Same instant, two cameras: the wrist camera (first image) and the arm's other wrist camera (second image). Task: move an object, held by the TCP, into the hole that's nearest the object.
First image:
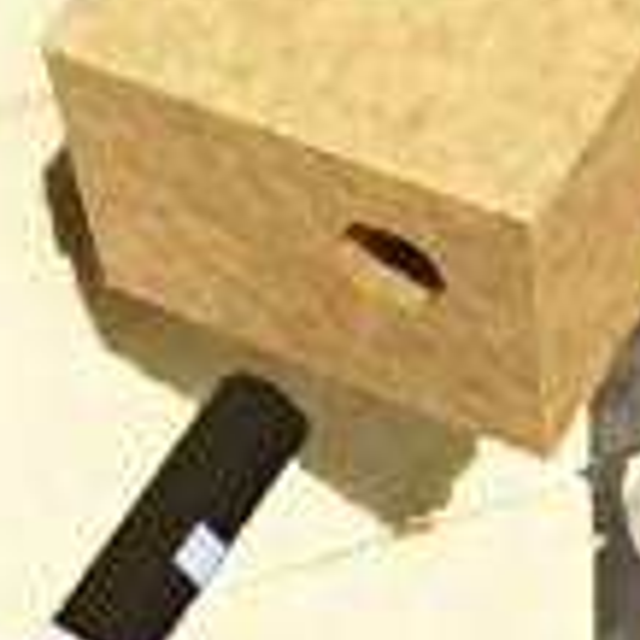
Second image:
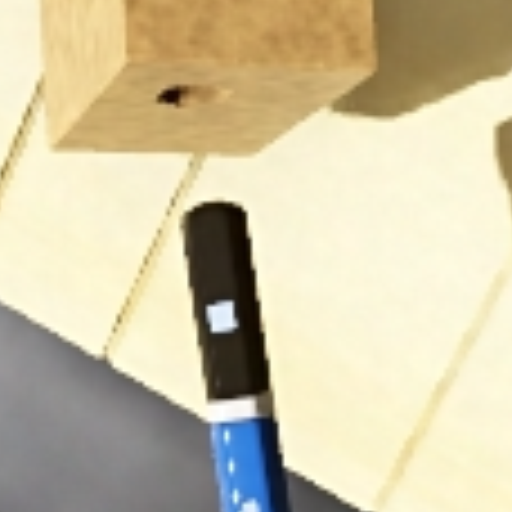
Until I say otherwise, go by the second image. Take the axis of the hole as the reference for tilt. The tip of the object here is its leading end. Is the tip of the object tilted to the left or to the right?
The tip is tilted to the left.

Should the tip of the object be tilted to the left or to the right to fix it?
The tip should be tilted to the right.

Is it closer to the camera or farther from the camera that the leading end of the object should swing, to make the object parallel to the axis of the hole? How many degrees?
Farther, 5 degrees

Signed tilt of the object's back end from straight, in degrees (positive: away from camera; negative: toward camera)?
+5°

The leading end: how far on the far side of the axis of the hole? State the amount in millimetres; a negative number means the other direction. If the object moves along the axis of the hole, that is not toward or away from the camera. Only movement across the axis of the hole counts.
+3.6
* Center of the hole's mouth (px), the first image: (389, 266)
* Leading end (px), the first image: (273, 392)
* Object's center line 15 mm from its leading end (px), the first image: (154, 563)
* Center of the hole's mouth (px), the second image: (193, 95)
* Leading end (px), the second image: (210, 201)
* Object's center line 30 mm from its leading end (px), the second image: (248, 455)
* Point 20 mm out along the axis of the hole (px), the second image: (204, 269)
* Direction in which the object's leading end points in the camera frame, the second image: [-0.15, -0.99, -0.07]
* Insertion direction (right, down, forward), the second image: [-0.06, -1.00, 0.03]
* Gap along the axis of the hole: 11.6 mm
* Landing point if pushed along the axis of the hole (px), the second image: (204, 103)
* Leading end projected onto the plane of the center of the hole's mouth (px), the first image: (355, 272)
